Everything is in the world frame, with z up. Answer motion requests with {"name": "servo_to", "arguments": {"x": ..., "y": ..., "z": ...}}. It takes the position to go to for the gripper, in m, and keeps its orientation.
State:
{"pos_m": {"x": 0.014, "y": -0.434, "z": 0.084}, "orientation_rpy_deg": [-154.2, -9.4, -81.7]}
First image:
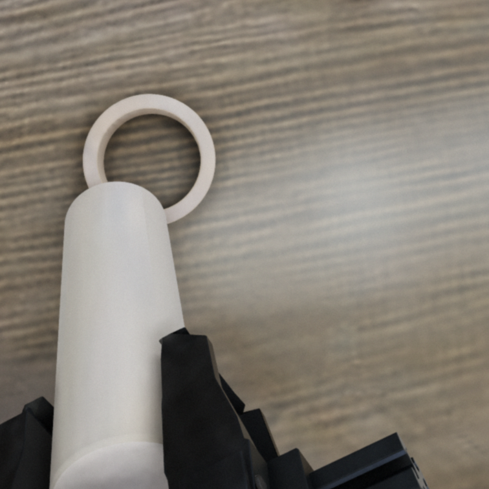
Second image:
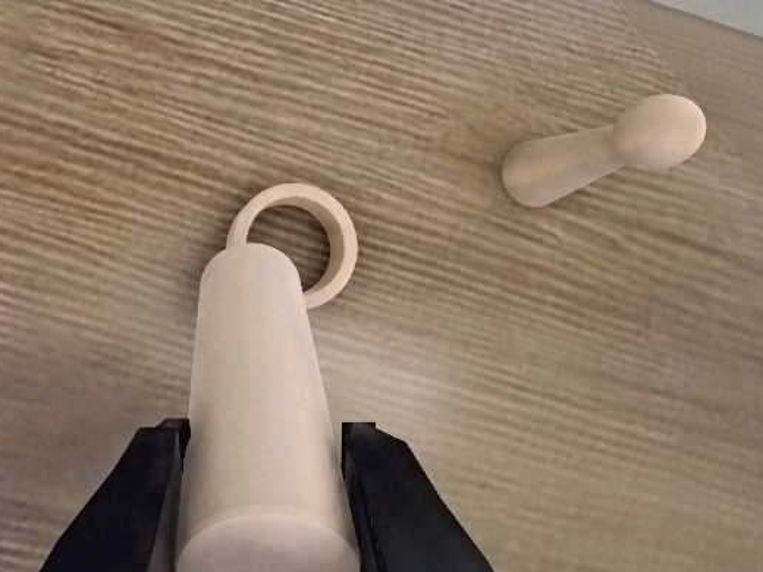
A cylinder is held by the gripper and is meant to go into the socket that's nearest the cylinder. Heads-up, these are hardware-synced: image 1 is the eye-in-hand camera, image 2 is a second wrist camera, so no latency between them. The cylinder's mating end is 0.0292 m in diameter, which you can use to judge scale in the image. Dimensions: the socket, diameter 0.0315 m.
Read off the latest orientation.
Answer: [-154.2, -9.4, -81.7]
